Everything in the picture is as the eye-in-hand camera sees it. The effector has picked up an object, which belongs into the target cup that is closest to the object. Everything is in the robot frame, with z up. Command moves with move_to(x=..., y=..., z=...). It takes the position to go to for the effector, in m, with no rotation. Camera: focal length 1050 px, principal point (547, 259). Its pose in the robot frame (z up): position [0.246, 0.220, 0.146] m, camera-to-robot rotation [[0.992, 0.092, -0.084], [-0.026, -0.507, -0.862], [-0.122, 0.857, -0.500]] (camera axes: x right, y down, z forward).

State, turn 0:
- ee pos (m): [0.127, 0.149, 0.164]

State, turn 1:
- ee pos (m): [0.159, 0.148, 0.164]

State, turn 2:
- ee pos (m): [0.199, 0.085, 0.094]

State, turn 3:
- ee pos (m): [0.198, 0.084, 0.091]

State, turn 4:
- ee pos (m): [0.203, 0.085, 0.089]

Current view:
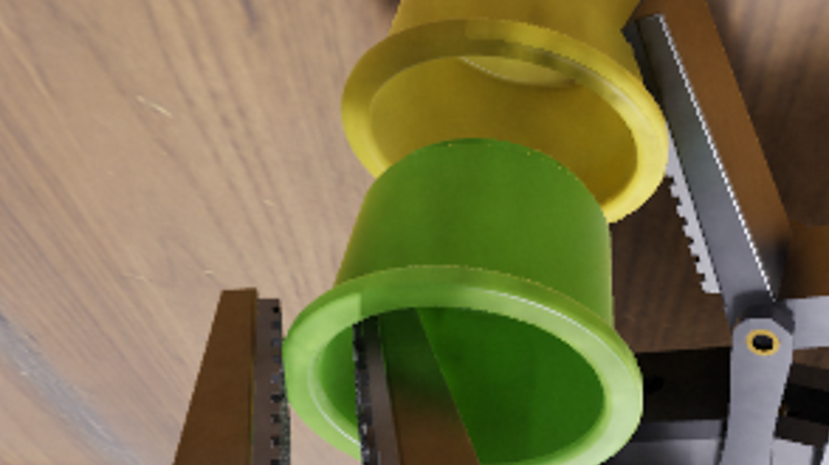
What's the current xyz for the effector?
[0.203, 0.085, 0.089]

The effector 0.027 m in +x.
move_to(x=0.230, y=0.085, z=0.089)

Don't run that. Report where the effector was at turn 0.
[0.127, 0.149, 0.164]

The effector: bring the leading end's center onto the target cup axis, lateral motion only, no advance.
move_to(x=0.203, y=0.085, z=0.089)
